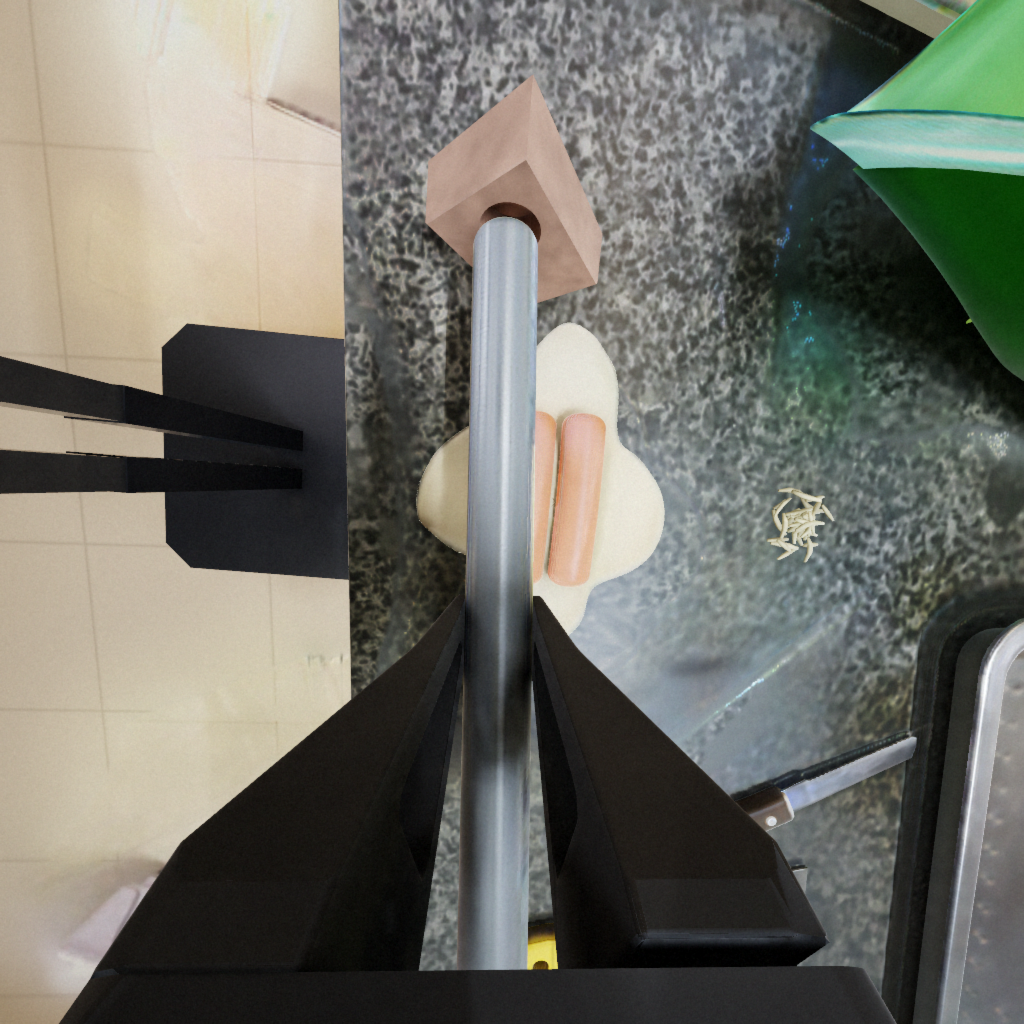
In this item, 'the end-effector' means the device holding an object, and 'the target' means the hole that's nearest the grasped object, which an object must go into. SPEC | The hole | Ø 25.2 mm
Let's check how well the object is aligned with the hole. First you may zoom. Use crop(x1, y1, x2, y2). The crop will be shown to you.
crop(160, 40, 680, 560)
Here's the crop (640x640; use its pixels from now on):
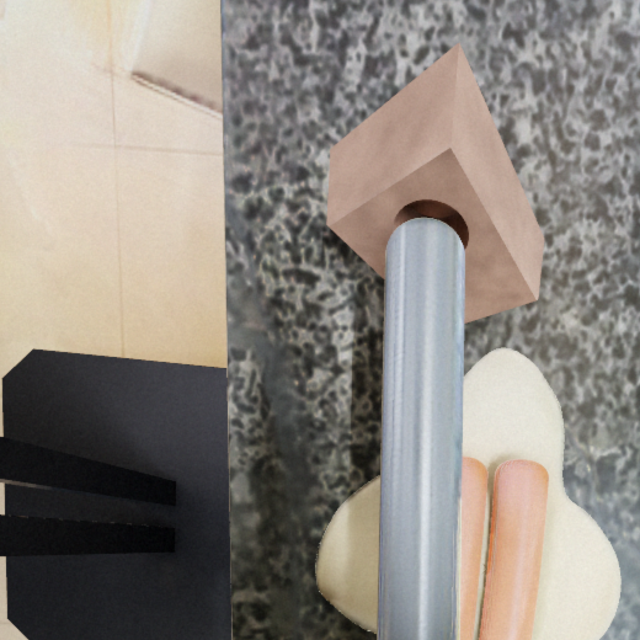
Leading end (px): (425, 257)
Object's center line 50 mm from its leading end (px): (422, 423)
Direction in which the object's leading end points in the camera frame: [0.02, -1.00, 0.03]
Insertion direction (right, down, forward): [0.08, -0.99, -0.09]
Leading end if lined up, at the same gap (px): (426, 292)
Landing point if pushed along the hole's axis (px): (430, 191)
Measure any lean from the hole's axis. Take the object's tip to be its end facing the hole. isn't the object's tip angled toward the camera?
no
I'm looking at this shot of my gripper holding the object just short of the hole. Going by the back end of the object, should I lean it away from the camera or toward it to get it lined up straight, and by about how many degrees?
Away from the camera, 8°
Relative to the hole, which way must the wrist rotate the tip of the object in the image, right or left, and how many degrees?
Right, 3 degrees
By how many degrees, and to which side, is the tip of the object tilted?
3° to the left
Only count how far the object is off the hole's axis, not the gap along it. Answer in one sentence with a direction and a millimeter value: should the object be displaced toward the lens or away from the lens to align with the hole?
It should be displaced 15.2 mm away from the lens.
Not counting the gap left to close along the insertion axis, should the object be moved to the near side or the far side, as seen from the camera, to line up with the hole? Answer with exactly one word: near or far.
far
